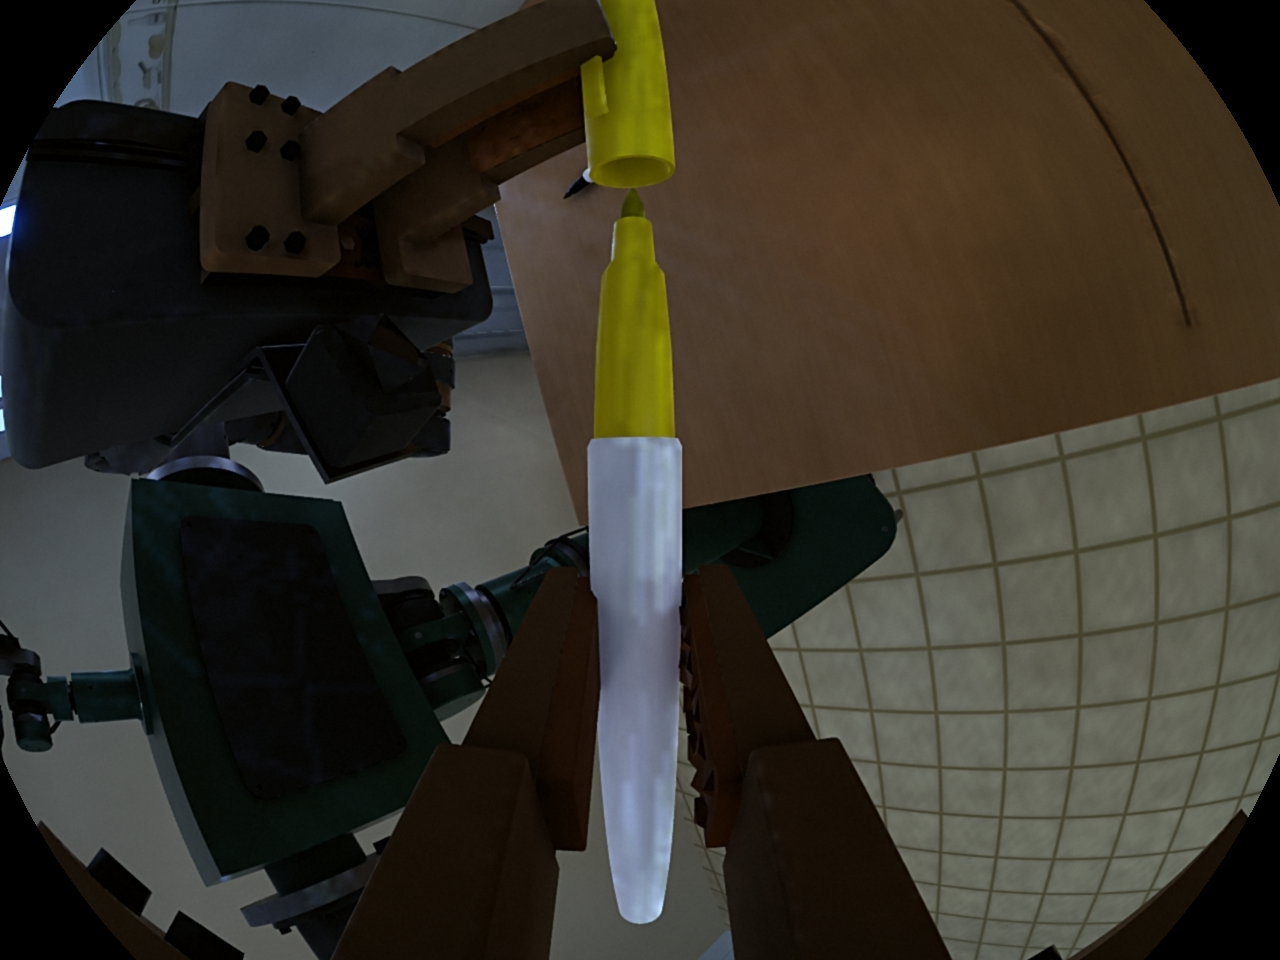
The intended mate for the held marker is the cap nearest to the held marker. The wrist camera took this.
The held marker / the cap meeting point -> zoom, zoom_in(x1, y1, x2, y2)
zoom_in(490, 60, 830, 400)
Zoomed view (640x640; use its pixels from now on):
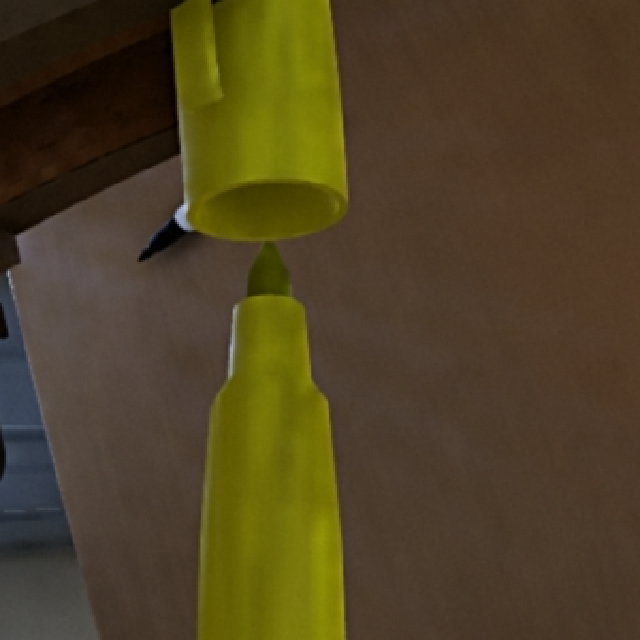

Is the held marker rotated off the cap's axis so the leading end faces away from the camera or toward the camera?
Away

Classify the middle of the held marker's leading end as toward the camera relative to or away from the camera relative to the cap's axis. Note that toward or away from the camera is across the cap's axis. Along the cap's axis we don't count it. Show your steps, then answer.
Leading end at [268, 244], cap at [267, 212]
Gap along the axis ≈ 4.8 mm
Pushed straight in, it lands at [264, 191]
Its miss has a component of 21.1 px toward the camera
Scale that way ≈ 4.92 px/mm
Offset = 21.1 / 4.92 = 4.3 mm
Answer: Toward

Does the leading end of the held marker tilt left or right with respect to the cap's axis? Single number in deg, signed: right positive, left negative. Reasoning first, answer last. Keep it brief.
Leading end at [268, 244]
30 mm back along its center line: [271, 626]
If it were straight, that would be at [296, 628]
The difference has a component of 24.2 px left
At about 14.05 px/mm, that's 24.2 / 14.05 = 1.7 mm
Its back end leans asin(1.7 / 30) = 3° that way, so its leading end points right
Answer: 3

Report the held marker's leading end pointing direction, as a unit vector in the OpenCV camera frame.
[-0.01, -1.00, -0.04]
